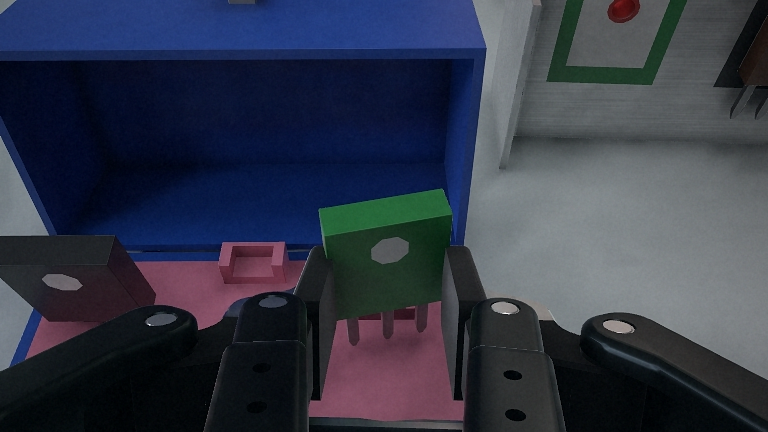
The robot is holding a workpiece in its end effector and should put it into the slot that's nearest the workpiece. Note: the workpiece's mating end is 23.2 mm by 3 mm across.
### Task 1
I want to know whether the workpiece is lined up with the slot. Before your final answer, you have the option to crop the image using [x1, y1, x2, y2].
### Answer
[300, 162, 570, 432]
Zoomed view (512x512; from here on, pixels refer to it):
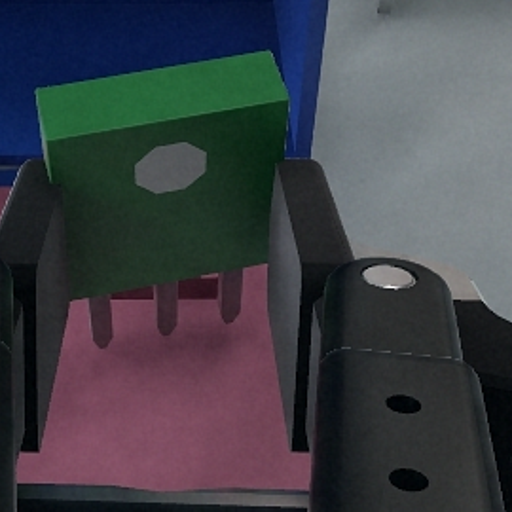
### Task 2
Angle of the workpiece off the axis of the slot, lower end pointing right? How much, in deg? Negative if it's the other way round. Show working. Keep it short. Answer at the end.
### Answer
Lower end at (166, 333)
50 mm back along its center line: (162, 115)
If it were straight, that would be at (168, 134)
The difference has a component of 5.8 px left
At about 8.11 px/mm, that's 5.8 / 8.11 = 0.7 mm
Its back end leans asin(0.7 / 50) = 1° that way, so its lower end points right
Answer: 1
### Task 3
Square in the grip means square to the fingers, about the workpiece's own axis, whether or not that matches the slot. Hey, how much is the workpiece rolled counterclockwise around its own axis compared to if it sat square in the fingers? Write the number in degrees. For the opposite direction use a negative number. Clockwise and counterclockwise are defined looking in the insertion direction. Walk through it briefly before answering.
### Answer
Across its lower end, its midline runs from (97, 346) to (233, 319)
Square in the fingers, that would run from (96, 332) to (235, 334)
So it's rolled about 14° counterclockwise
Answer: 14
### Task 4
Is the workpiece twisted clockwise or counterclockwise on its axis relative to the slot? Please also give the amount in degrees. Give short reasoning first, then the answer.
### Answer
Across its lower end, its midline runs from (97, 346) to (233, 319)
Matched to the slot, that would run from (96, 334) to (235, 332)
So it's rolled about 12° counterclockwise
Answer: 12° counterclockwise
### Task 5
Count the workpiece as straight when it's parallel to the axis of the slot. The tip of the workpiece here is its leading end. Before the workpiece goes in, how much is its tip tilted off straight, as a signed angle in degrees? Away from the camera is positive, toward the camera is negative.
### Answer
-3°
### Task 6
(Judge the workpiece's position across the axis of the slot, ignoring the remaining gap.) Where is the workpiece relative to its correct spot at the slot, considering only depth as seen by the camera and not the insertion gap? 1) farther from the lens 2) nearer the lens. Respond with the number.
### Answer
2
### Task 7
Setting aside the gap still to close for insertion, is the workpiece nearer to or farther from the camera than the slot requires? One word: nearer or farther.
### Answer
nearer
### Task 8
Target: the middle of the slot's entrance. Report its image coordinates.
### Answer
(165, 288)
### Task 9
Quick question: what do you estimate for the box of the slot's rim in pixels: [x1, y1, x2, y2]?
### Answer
[88, 277, 241, 300]
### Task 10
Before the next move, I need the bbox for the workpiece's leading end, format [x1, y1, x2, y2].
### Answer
[96, 314, 235, 351]
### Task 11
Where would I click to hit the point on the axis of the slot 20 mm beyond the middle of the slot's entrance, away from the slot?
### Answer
(165, 219)
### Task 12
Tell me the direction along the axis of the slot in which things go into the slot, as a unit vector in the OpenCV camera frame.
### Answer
[0.00, 0.64, 0.77]
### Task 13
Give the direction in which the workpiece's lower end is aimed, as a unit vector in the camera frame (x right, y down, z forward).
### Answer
[0.01, 0.69, 0.73]
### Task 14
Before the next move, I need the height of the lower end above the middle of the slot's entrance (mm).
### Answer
2.7
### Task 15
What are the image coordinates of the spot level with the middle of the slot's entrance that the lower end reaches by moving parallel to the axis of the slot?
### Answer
(166, 341)
